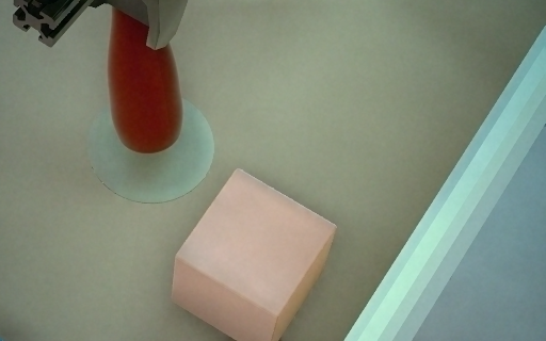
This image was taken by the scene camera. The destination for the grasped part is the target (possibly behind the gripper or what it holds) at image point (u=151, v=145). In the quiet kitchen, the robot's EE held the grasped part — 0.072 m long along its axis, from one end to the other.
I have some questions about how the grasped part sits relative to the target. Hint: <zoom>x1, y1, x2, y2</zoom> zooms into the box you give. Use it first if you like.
<zoom>20, 0, 320, 300</zoom>
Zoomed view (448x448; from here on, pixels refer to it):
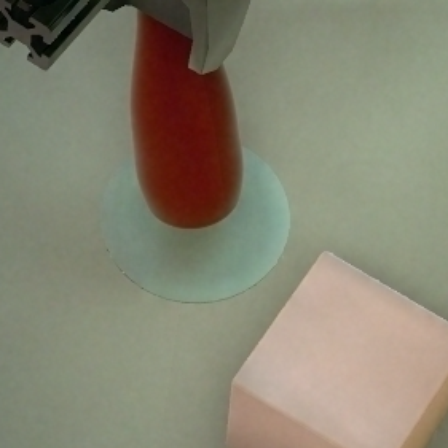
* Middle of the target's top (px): (195, 216)
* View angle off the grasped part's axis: 42.5 deg
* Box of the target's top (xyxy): [100, 133, 290, 301]
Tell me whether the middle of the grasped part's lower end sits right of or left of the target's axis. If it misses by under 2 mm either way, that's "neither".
neither
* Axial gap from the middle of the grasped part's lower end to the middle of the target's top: 8 mm
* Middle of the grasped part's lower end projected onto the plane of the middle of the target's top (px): (192, 215)
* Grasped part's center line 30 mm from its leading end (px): (178, 75)
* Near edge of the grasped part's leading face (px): (190, 232)
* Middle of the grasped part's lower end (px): (193, 195)
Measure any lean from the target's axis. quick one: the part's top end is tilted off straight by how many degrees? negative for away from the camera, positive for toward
-14.8°
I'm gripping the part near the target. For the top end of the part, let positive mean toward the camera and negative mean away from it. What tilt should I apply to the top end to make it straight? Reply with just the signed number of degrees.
14.8
